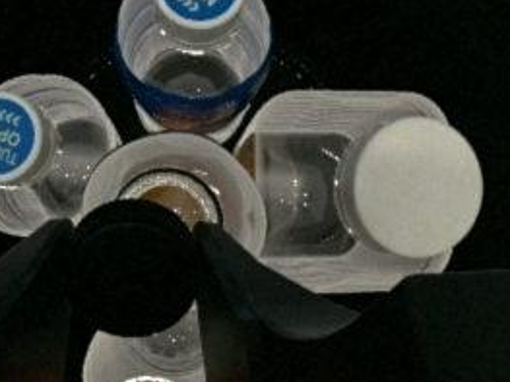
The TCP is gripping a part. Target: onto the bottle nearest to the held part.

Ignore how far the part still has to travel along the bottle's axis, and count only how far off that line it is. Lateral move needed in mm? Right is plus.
6 mm

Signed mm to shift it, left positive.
-6 mm

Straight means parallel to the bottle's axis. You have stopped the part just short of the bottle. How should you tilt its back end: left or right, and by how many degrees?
Left, 5°

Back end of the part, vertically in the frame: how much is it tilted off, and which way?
22°, down

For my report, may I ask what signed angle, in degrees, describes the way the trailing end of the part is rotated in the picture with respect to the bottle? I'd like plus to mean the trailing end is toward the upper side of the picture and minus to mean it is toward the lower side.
-22°

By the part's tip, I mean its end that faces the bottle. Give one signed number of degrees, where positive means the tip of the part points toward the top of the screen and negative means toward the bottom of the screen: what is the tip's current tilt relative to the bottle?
22

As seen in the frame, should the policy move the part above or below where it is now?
Above

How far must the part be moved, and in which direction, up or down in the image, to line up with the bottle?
7 mm up

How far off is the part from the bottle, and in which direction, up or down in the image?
7 mm down
